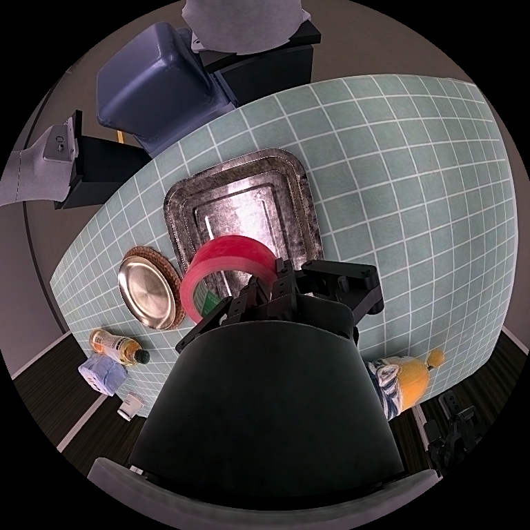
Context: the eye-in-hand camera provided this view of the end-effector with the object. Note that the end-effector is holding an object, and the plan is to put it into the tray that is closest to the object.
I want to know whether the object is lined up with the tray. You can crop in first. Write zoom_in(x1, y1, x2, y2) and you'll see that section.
zoom_in(100, 100, 420, 420)
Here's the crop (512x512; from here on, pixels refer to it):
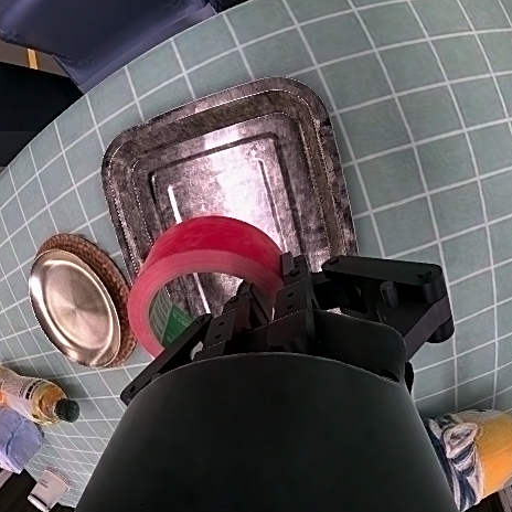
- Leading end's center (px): (217, 284)
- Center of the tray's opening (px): (232, 267)
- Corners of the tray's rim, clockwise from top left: (103, 153), (303, 82), (363, 376), (189, 394)
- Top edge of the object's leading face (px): (211, 215)
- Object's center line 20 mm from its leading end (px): (214, 302)
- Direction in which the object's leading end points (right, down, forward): [-0.06, -0.52, 0.85]
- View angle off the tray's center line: 23 deg
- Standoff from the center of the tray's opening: 22.6 mm
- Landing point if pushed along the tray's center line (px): (225, 273)
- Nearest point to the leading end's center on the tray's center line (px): (224, 278)
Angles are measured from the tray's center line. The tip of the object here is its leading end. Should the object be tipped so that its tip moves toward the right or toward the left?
Its tip should move toward the right.
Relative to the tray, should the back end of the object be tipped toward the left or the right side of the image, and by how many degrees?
Toward the left side, 12 degrees
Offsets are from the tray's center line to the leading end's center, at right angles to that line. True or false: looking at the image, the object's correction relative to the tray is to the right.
True
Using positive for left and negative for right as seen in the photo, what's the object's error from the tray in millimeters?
+5.7 mm
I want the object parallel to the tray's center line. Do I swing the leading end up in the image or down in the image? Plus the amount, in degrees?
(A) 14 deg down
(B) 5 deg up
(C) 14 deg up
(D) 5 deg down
A
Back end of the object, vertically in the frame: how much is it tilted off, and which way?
14°, down
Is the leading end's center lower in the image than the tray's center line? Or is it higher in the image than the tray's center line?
Lower
